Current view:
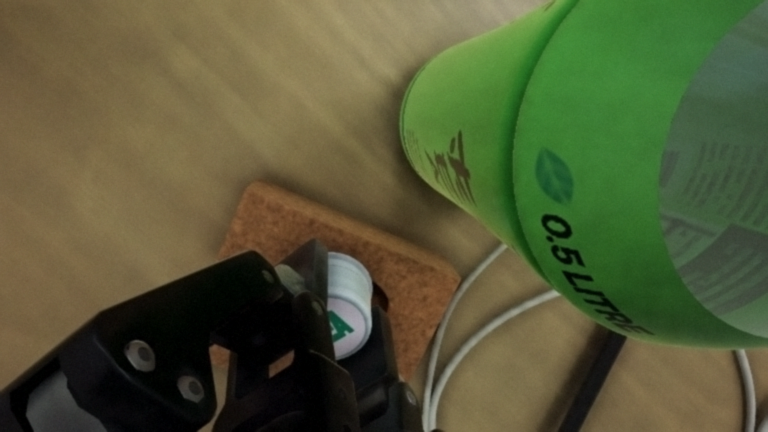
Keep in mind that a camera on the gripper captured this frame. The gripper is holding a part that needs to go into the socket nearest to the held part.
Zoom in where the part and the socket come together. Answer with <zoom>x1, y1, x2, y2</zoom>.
<zoom>170, 100, 480, 410</zoom>
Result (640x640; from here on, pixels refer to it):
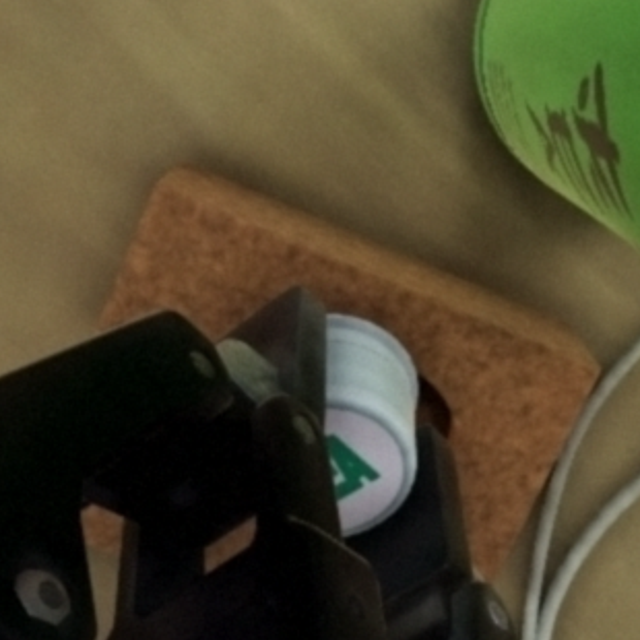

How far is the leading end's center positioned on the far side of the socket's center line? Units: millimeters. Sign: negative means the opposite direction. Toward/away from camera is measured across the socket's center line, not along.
-18.4

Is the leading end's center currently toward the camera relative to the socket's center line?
Yes

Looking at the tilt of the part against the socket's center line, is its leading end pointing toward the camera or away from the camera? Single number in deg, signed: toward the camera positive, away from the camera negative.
13
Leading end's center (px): (329, 390)
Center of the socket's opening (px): (364, 447)
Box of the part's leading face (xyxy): [239, 313, 417, 462]
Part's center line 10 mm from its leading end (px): (328, 422)
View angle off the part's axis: 34 degrees
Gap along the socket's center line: 15.7 mm
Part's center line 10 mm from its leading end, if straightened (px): (328, 411)
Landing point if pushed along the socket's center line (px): (330, 362)
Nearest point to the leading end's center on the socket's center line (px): (365, 482)
